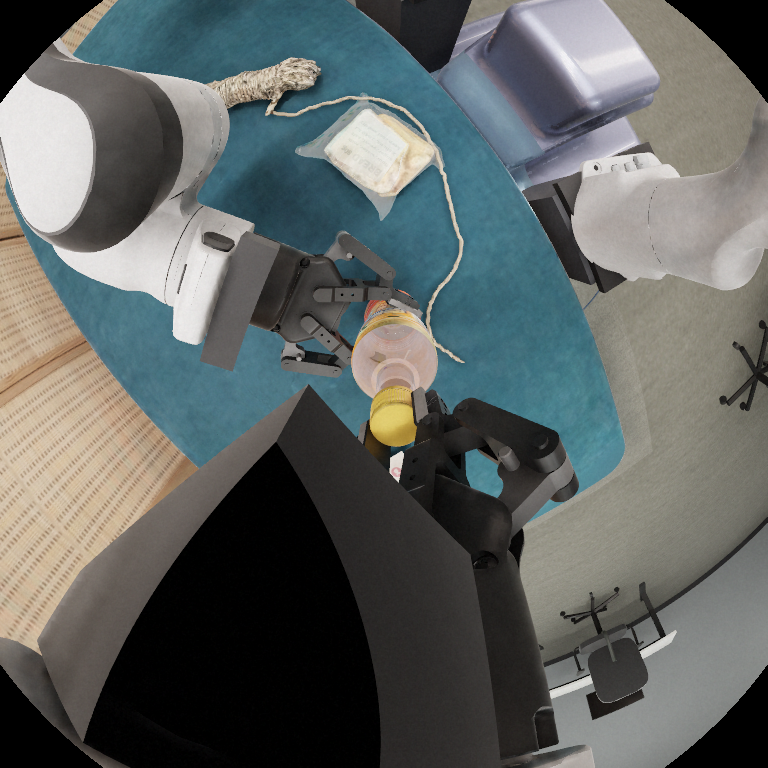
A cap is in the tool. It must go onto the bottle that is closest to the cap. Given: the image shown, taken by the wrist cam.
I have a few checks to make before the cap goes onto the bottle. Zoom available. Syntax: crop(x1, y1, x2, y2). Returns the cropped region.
crop(340, 340, 440, 440)
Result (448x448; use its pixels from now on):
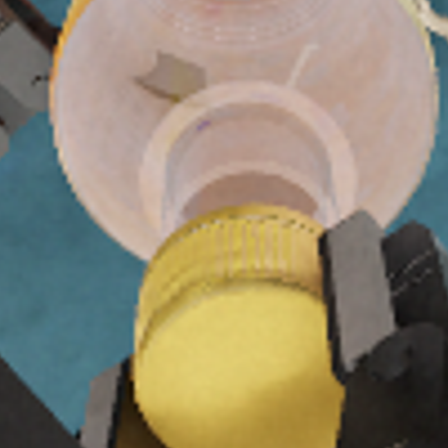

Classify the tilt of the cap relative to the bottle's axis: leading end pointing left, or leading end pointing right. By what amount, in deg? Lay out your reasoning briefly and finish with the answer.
Leading end at (252, 306)
20 mm back along its center line: (252, 383)
If it were straight, that would be at (253, 386)
The difference has a component of 1.1 px left
At about 8.1 px/mm, that's 1.1 / 8.1 = 0.1 mm
Its back end leans asin(0.1 / 20) = 0° that way
=> 0 degrees

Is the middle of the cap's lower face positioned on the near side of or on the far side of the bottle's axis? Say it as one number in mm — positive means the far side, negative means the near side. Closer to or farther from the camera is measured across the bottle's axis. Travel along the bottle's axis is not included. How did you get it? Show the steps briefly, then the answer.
Leading end at (252, 306), bottle at (250, 244)
Gap along the axis ≈ 7.3 mm
Pushed straight on, it lands at (251, 280)
Its miss has a component of 36.1 px to the far side
Scale that way ≈ 6.35 px/mm
Offset = 36.1 / 6.35 = 5.7 mm
=> 5.7

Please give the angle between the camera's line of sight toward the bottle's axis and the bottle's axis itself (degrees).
27 degrees

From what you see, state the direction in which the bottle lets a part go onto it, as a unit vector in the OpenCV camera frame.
[0.02, -0.43, 0.90]

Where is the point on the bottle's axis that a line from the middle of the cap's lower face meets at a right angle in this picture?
(251, 269)
